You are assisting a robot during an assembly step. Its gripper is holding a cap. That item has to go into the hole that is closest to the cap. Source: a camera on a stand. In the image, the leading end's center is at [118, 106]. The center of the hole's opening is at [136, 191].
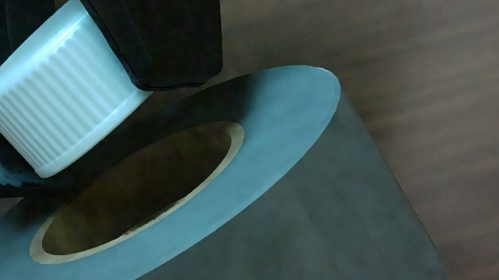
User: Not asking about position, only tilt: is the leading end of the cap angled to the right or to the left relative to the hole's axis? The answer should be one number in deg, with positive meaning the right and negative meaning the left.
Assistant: 11.7
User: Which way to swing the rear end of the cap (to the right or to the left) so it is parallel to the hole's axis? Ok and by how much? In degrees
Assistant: right, 11.7 degrees
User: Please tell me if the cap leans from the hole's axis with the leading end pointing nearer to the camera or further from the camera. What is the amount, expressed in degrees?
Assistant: nearer, 7.3 degrees
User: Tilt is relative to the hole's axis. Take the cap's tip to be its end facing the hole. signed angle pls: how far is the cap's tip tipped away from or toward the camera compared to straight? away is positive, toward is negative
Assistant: -7.3°
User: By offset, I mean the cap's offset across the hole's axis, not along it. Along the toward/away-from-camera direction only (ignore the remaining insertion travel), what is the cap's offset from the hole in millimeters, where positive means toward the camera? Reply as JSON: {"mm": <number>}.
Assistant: {"mm": -5}
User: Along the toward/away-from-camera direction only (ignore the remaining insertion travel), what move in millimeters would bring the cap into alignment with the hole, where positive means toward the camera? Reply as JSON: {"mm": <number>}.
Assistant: {"mm": 5}
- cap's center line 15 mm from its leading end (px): [47, 31]
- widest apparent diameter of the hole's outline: 219 px
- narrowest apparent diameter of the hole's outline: 63 px
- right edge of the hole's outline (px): [229, 134]
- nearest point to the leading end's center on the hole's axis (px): [98, 129]
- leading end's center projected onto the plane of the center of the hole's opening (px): [155, 167]
